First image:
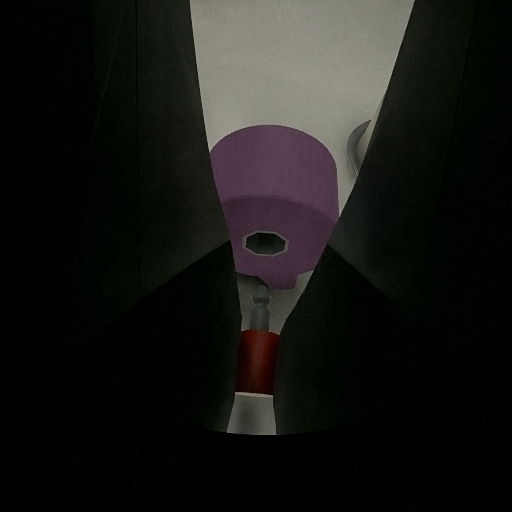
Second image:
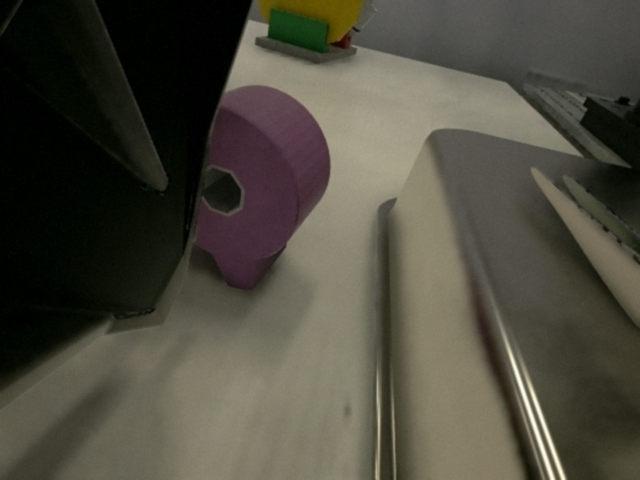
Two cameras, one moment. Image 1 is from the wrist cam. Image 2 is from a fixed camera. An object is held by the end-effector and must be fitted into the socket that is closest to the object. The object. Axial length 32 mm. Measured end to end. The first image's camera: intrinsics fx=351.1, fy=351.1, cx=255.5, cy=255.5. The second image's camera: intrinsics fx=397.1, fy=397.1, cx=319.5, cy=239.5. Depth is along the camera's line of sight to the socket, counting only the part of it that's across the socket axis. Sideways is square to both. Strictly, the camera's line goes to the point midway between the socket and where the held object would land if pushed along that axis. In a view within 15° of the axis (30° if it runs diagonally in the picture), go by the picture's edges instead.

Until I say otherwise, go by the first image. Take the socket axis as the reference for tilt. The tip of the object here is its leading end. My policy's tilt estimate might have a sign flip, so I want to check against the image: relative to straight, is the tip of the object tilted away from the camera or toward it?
The tip is tilted toward the camera.

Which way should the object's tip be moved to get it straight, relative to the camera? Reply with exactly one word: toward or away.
away

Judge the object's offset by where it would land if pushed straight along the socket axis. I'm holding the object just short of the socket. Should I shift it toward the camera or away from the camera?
I should shift it toward the camera.

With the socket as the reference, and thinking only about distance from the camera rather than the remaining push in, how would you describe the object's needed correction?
Closer to the camera
